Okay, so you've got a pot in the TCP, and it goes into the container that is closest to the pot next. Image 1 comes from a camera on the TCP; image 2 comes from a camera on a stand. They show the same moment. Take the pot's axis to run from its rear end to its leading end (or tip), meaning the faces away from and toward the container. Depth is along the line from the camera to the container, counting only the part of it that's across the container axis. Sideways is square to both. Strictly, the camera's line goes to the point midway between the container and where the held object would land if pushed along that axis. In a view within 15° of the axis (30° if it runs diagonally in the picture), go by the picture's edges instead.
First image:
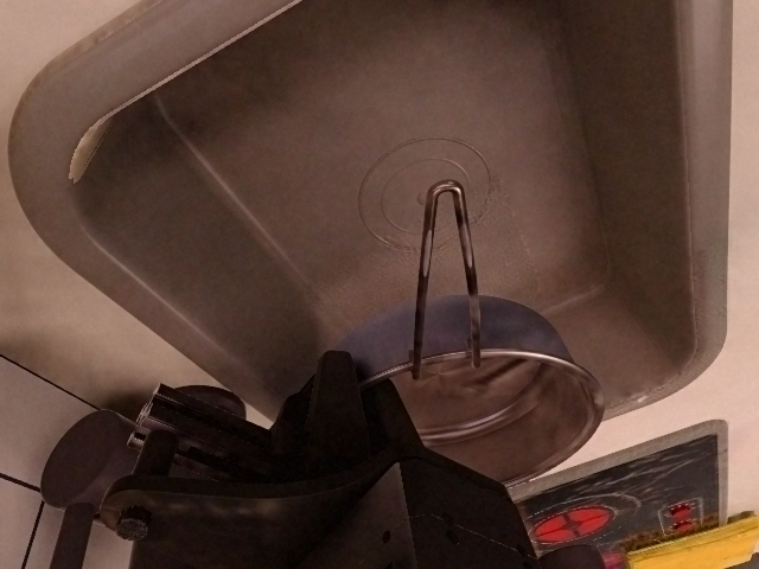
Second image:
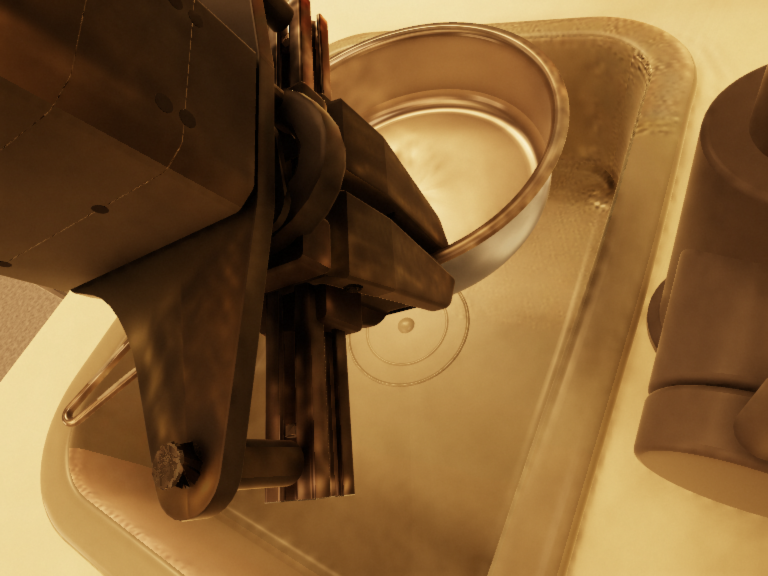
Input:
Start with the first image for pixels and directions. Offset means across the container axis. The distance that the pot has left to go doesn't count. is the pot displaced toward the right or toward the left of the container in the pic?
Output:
toward the left
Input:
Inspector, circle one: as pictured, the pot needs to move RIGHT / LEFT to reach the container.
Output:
Right
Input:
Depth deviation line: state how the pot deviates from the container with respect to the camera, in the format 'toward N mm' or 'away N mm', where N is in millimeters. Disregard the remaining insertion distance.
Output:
away 22 mm
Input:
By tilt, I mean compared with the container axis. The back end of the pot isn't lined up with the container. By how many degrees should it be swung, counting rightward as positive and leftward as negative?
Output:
+2°
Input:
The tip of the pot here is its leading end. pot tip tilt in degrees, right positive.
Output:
2
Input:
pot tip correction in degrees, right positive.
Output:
-2
